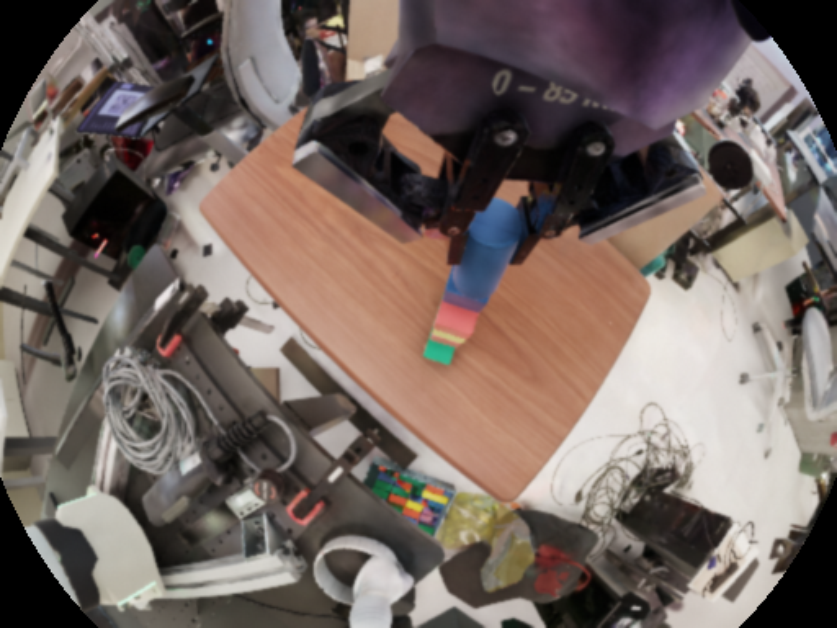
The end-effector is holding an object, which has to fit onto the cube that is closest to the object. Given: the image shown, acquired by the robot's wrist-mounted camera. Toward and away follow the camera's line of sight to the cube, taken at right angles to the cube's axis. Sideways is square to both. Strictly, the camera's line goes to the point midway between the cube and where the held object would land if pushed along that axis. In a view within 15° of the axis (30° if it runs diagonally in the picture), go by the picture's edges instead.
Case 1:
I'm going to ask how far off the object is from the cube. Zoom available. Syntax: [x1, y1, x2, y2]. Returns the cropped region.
[370, 200, 540, 370]
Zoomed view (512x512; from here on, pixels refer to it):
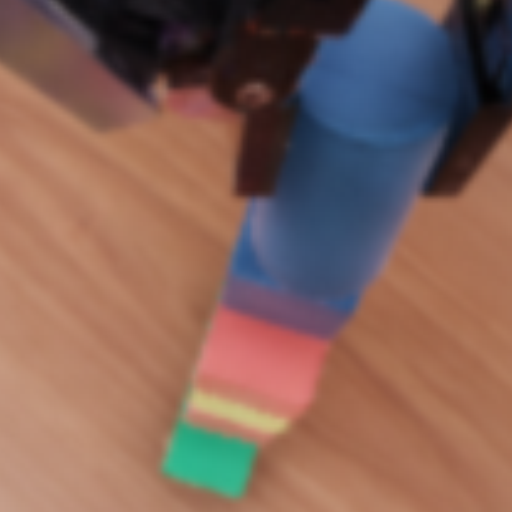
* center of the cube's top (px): (310,231)
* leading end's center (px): (321,236)
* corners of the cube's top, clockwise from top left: (264,153), (390,194), (357,314), (226,271)
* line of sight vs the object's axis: 28°
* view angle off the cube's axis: 22°
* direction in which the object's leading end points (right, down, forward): [0.03, 0.34, 0.94]
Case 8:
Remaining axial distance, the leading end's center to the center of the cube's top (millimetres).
Hard to tell at this size: about 0 to 17 mm. A closer look would help.
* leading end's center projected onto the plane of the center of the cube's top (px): (315,248)
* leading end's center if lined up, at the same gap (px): (316,219)
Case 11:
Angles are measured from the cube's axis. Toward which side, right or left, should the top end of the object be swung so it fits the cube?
right
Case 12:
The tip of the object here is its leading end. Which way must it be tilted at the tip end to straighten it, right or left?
left
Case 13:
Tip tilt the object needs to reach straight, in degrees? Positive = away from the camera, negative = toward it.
+6°
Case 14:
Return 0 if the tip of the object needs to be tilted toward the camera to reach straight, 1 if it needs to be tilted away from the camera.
1
